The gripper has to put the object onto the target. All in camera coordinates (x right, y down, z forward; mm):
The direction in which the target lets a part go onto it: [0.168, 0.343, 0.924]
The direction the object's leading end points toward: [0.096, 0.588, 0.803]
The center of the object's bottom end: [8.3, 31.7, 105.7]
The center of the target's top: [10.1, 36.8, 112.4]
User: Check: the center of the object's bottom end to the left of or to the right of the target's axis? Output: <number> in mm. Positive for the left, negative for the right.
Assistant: 0

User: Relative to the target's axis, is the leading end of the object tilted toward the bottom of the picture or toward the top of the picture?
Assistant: Down

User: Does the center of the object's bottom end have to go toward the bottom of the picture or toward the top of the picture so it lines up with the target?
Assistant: Down

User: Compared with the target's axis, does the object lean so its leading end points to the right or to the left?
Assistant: Left
